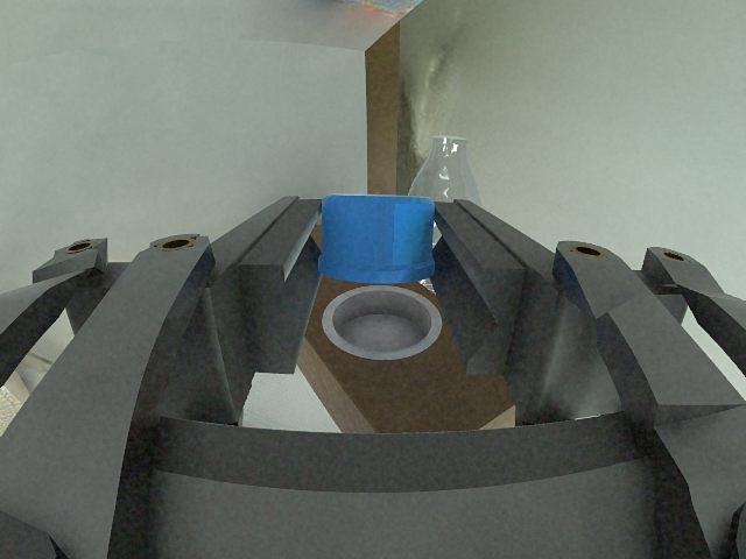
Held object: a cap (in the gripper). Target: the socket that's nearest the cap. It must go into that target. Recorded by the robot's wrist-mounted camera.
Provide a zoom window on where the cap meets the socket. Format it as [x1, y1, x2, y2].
[140, 100, 530, 490]
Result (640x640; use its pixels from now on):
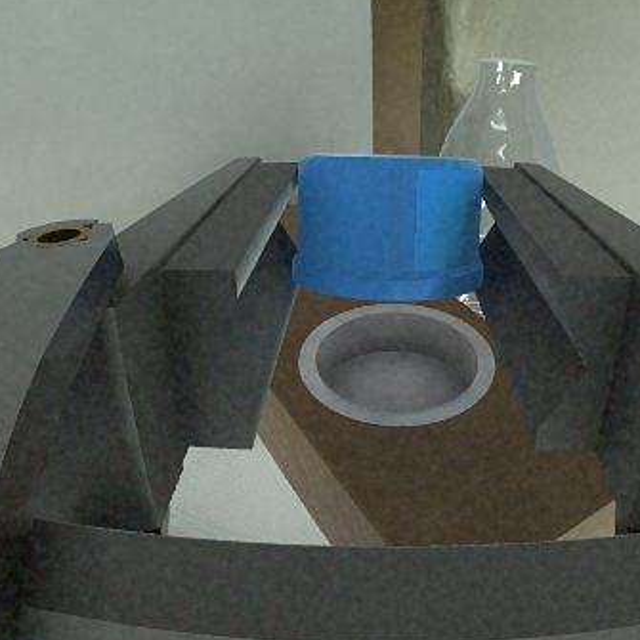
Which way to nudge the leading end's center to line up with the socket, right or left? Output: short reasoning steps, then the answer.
Leading end at (387, 277), socket at (397, 357)
Gap along the axis ≈ 32.9 mm
Pushed straight in, it lands at (384, 416)
Its miss has a component of 10.9 px left
Scale that way ≈ 4.63 px/mm
Offset = 10.9 / 4.63 = 2.4 mm
Answer: right
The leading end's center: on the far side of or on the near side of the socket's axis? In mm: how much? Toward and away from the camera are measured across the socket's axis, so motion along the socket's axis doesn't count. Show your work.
Leading end at (387, 277), socket at (397, 357)
Gap along the axis ≈ 32.9 mm
Pushed straight in, it lands at (384, 416)
Its miss has a component of 59.1 px to the near side
Scale that way ≈ 3.0 px/mm
Offset = 59.1 / 3.0 = 19.7 mm
Answer: near side, 19.7 mm
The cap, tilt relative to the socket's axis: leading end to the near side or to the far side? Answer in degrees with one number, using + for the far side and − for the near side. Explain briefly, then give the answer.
If it were straight, the cap would be seen about 59° from end-on
It's seen about 78° from end-on
Its rear end leans 78 - 59 = 19° to the far side, so its leading end points to the near side
Answer: -19
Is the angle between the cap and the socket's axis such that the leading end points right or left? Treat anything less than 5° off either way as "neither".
neither
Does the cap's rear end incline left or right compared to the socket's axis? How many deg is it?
0°
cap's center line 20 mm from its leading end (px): (390, 160)
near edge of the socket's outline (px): (396, 413)
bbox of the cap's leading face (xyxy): [292, 259, 482, 300]
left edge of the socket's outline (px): (316, 354)
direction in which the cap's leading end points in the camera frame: [-0.03, 0.97, 0.24]
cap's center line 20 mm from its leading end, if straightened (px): (389, 168)
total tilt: 18°
